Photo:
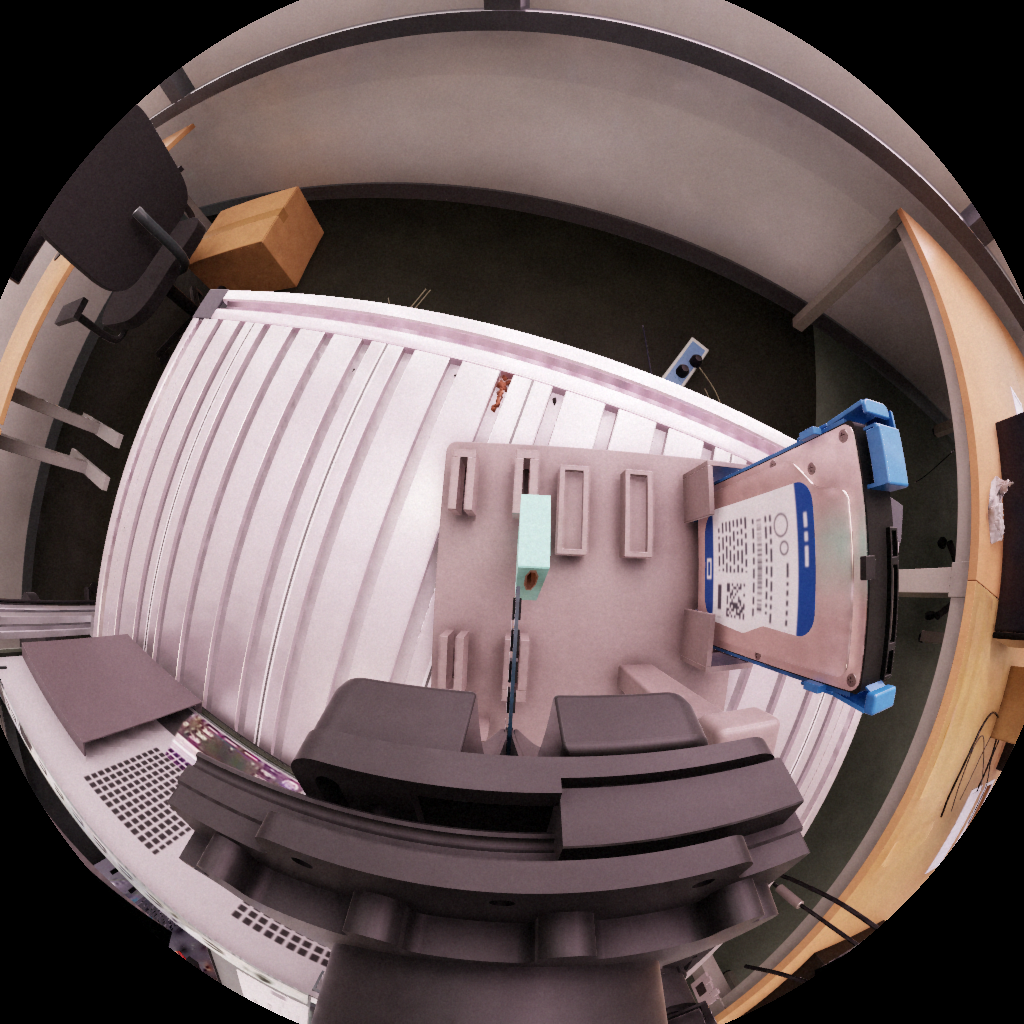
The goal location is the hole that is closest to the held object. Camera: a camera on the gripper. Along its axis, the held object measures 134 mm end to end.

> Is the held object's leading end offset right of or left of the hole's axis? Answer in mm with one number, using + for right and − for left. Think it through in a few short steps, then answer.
Leading end at (517, 588), hole at (530, 581)
Gap along the axis ≈ 3.2 mm
Pushed straight in, it lands at (518, 581)
Its miss has a component of 12.4 px left
Scale that way ≈ 2.35 px/mm
Offset = 12.4 / 2.35 = 5.3 mm
So: -5.3

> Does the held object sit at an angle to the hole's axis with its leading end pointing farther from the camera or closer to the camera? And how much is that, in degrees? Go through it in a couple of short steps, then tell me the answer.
If it were straight, the held object would be seen about 78° from end-on
It's seen about 87° from end-on
Its tail end leans 87 - 78 = 9° farther from the camera, so its leading end points closer to the camera
So: 9° closer
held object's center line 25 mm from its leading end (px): (514, 646)
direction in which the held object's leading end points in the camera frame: [0.06, -0.97, 0.26]
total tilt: 8°
